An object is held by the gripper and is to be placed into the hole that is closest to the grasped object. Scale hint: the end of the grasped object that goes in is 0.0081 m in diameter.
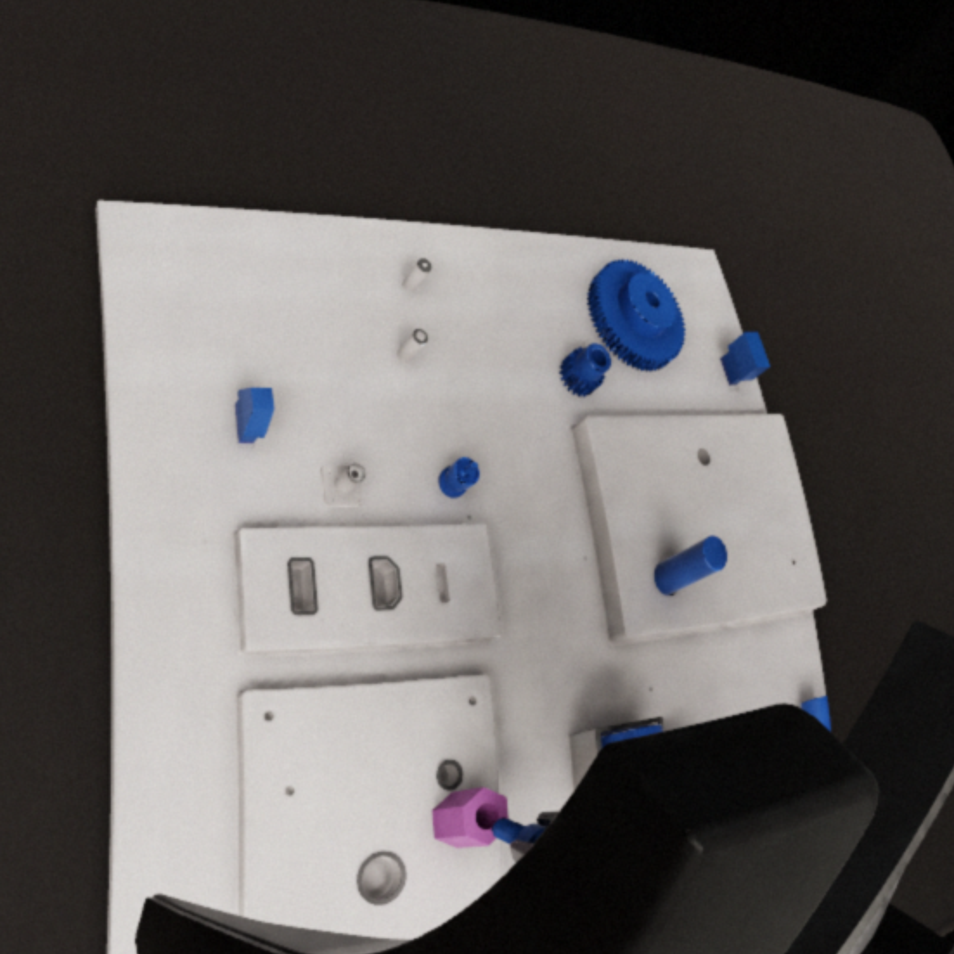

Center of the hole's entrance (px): (486, 816)
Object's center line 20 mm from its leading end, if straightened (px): (529, 824)
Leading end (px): (500, 827)
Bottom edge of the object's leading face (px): (499, 838)
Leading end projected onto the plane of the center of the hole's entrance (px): (496, 828)
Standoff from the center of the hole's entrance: 2.7 mm
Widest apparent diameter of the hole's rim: 27 px
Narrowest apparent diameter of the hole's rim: 22 px
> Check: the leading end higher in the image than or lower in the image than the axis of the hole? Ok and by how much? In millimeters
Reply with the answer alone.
Lower, 5.0 mm
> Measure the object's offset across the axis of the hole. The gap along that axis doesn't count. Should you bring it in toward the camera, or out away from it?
In toward the camera
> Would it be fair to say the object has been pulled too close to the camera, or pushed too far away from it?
pushed
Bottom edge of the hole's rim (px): (487, 829)
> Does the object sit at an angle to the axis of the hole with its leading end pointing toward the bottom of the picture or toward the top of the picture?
Up
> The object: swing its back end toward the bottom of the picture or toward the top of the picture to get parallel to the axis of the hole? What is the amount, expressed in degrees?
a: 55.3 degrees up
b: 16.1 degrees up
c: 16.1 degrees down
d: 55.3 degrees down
b
